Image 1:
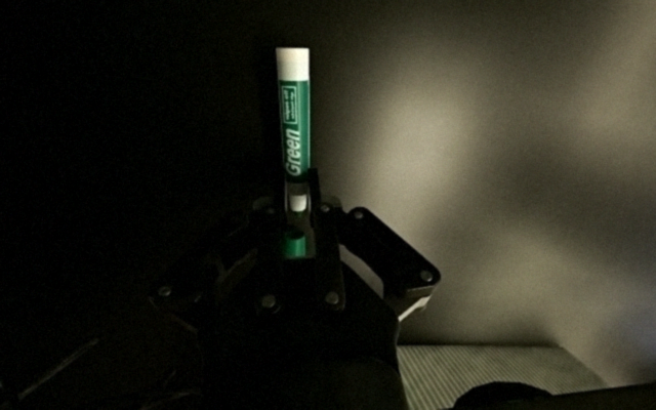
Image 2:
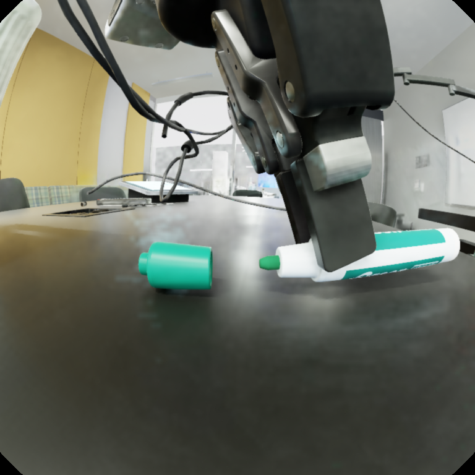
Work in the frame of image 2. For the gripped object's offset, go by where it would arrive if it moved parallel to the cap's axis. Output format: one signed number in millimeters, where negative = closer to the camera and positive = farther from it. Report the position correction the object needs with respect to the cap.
4.1
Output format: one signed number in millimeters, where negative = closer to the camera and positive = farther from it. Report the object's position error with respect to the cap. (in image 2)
-4.1
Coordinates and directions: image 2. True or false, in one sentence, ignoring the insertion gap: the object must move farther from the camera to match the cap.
True, it must move farther from the camera.
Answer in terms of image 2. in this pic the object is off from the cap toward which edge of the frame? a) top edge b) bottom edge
a
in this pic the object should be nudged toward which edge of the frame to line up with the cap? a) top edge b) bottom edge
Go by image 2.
b
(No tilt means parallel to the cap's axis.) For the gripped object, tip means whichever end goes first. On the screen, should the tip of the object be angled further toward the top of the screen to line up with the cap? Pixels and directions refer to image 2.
Yes
